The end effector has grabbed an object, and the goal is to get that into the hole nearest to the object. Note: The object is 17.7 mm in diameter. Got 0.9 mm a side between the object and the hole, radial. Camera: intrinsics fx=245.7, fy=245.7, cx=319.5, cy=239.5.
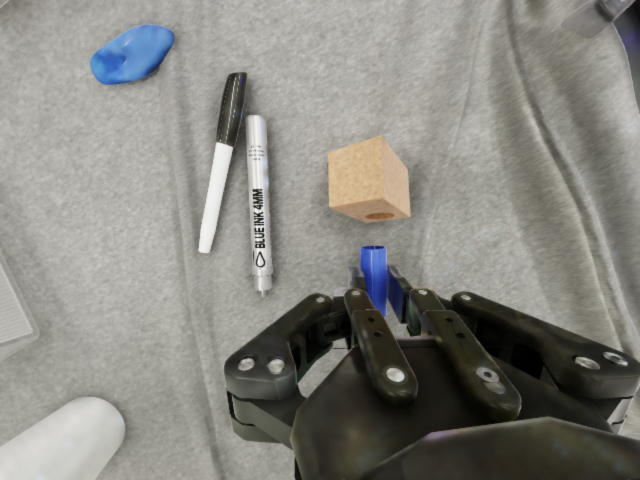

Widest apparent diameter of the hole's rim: 30 px
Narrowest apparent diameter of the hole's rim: 6 px

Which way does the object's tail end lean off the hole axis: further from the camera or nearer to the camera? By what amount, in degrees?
Further, 14°

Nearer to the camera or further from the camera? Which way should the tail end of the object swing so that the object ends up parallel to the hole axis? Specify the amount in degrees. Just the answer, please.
Nearer, 14°
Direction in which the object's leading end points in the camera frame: [-0.04, -0.99, -0.11]
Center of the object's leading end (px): [373, 247]
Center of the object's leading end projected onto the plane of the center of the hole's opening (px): [371, 217]
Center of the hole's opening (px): [379, 216]
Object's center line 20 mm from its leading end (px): [373, 276]
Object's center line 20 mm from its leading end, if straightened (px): [374, 277]

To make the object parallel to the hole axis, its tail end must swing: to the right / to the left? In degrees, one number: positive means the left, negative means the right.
-1

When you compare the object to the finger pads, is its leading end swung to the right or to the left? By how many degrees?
Left, 1°
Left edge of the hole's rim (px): [364, 217]

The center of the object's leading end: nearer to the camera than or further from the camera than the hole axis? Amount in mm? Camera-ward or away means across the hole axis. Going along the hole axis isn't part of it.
Unclear from this view: probably between 1.0 mm nearer and 12.0 mm further. A closer look or another angle would help.
